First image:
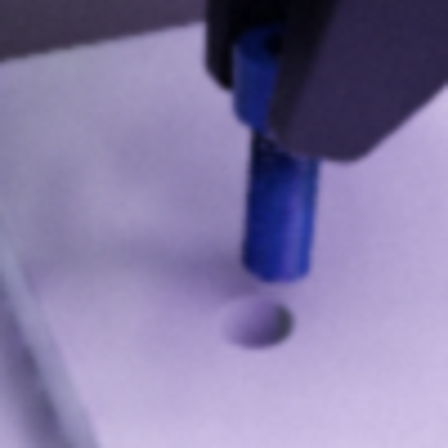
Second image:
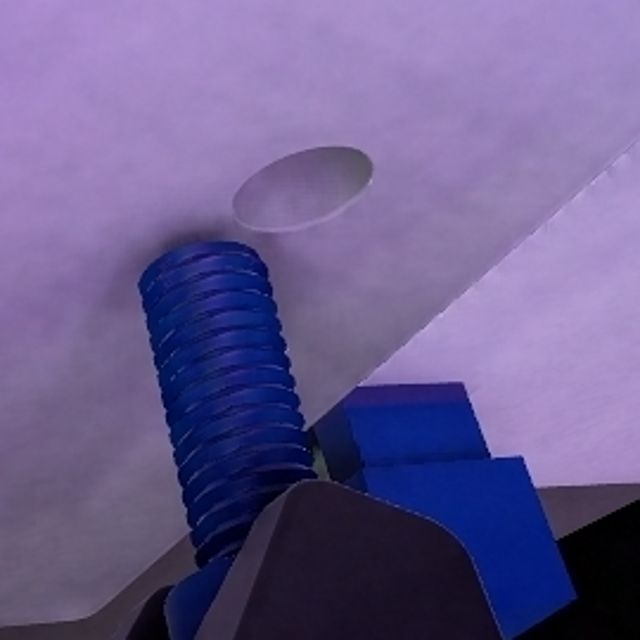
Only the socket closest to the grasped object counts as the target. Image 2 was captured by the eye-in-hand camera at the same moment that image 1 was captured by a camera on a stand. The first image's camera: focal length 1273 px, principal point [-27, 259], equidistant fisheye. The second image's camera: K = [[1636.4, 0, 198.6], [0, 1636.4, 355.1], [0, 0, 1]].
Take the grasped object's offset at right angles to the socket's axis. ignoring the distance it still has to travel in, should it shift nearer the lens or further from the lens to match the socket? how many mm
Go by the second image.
nearer the lens, 1 mm
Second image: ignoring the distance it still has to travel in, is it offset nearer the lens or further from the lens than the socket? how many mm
further from the lens, 1 mm
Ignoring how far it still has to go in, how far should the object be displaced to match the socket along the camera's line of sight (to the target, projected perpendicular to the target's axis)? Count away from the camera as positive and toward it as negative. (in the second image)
-1 mm
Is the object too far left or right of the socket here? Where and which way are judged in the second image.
left
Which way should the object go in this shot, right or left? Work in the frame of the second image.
It should go right.
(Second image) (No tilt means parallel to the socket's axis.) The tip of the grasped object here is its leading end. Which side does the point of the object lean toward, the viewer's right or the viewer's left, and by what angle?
The viewer's right, 3.3°
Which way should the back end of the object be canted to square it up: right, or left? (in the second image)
It should be canted right.
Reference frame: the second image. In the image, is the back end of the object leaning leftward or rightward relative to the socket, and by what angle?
Leftward, 3.3°
